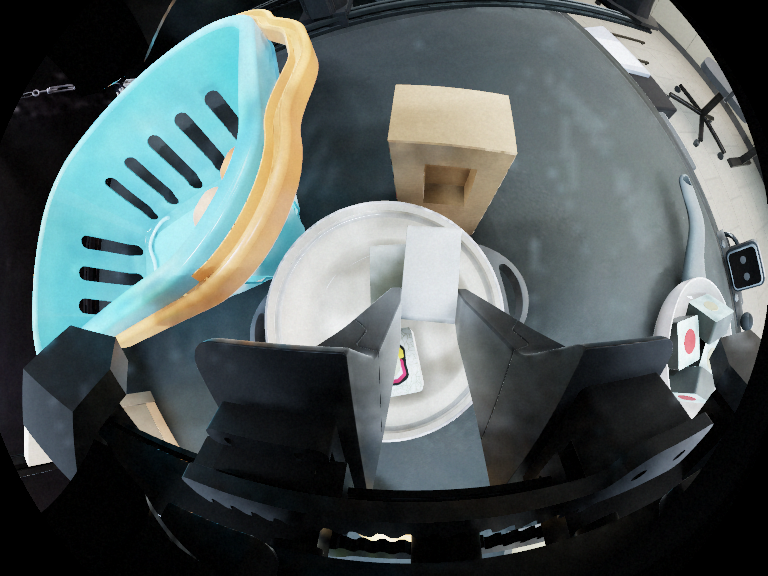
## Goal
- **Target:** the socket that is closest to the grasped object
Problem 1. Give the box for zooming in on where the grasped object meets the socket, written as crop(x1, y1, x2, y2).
crop(320, 70, 600, 350)
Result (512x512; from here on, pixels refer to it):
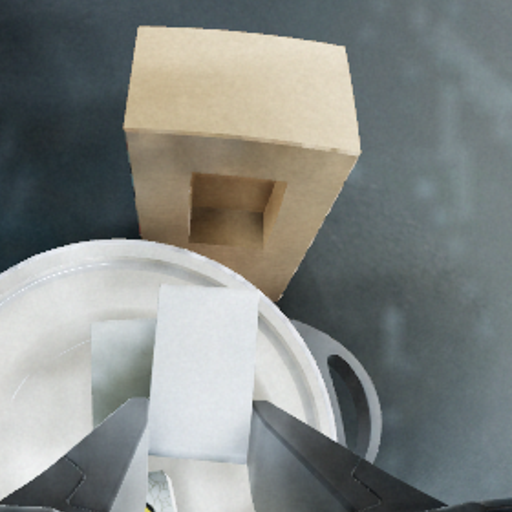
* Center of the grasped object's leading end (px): (212,304)
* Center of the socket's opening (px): (232,215)
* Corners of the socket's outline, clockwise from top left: (189,172), (290,182), (264,250), (186,242)
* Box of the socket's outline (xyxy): [186, 172, 290, 250]
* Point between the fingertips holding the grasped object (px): (189,422)
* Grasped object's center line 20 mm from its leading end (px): (206,385)
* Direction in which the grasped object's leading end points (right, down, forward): [0.09, -1.00, 0.03]
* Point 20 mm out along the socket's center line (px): (229,286)
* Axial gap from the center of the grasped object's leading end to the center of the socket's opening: 25 mm
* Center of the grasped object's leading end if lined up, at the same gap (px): (228,305)
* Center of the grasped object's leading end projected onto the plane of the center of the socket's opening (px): (217,214)
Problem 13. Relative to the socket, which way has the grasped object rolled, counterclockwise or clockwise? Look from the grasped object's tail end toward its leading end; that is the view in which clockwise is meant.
Counterclockwise
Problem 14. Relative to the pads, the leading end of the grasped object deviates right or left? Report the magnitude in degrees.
Right, 5 deg
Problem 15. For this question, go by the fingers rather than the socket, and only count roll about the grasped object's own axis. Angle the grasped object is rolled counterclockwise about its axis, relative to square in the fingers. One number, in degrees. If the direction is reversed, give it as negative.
9
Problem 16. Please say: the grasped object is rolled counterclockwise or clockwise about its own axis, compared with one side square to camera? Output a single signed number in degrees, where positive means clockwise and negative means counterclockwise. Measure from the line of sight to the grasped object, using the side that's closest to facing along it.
-3
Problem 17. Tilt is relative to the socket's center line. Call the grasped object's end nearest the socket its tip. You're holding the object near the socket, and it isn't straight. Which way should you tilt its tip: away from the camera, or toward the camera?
away
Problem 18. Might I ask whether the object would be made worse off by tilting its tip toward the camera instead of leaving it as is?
Yes
